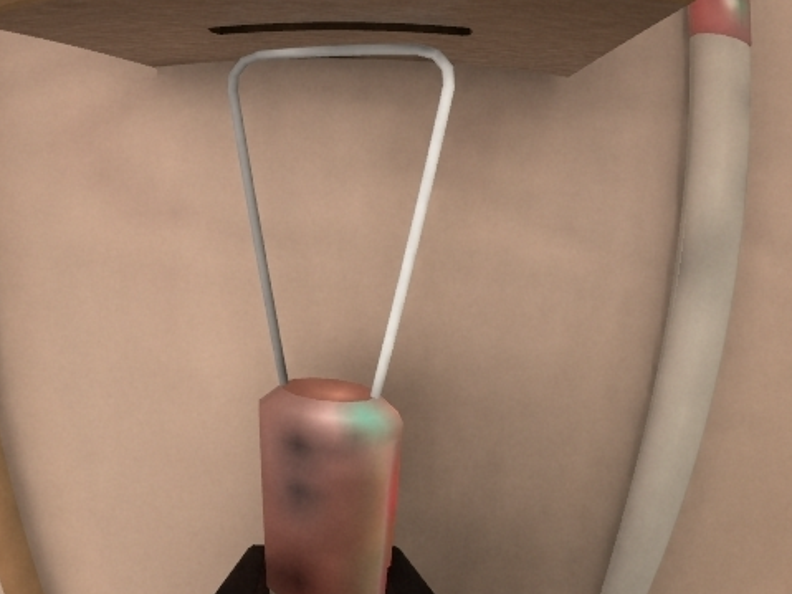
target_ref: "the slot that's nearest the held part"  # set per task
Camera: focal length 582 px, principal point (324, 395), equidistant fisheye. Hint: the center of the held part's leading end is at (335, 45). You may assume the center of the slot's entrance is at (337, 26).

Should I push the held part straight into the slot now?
No. Roll the held part 8 degrees clockwise, as seen from its tail end. Then slide it straight in.
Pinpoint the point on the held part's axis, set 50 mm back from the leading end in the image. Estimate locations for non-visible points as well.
(329, 394)
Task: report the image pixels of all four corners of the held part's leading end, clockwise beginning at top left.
(239, 51), (439, 42), (440, 45), (243, 53)
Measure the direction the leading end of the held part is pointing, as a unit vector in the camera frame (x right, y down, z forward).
[0.01, -0.92, -0.39]
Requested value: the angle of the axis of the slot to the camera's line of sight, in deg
76 degrees
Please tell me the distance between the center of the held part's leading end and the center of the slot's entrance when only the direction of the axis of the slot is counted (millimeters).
2 mm
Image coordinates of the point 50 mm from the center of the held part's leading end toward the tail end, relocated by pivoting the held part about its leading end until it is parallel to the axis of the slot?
(323, 393)
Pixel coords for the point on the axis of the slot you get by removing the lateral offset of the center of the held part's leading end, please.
(336, 43)
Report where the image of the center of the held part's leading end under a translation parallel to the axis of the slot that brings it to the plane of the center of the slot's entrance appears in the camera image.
(336, 28)
